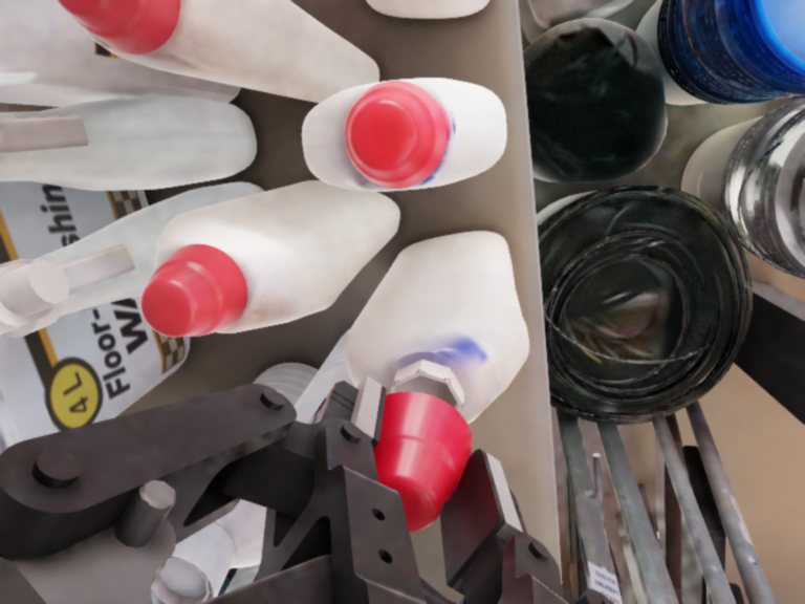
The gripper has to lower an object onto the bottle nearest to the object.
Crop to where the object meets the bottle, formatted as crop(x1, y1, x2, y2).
crop(280, 320, 540, 580)
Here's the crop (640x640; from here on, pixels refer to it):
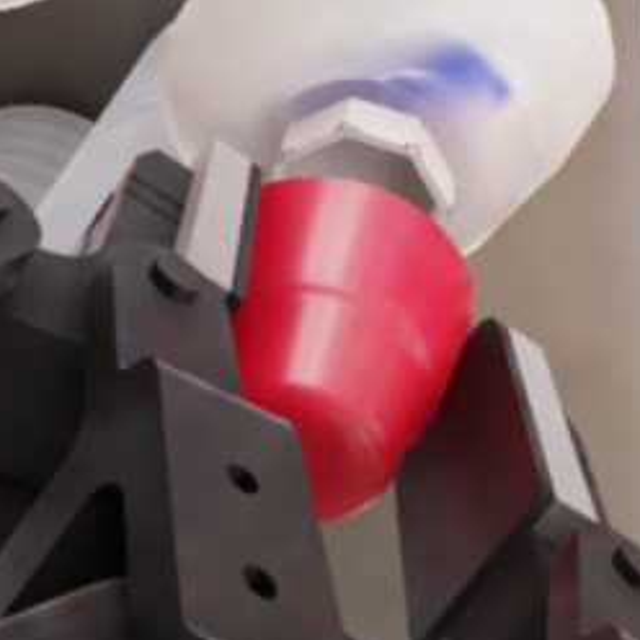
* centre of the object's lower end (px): (332, 287)
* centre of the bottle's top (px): (354, 218)
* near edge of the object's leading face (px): (354, 175)
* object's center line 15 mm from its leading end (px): (313, 375)
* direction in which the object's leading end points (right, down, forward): [0.16, -0.46, 0.87]
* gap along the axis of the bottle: 33 mm
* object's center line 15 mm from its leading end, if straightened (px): (317, 355)
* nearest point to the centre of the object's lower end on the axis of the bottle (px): (329, 341)
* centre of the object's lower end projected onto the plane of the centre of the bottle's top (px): (356, 171)
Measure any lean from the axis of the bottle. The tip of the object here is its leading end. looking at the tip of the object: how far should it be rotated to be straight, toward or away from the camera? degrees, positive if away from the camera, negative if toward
+11.2°
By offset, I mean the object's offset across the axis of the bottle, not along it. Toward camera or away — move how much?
8 mm away from the camera.
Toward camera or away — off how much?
8 mm toward the camera.
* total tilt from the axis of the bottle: 11.2°
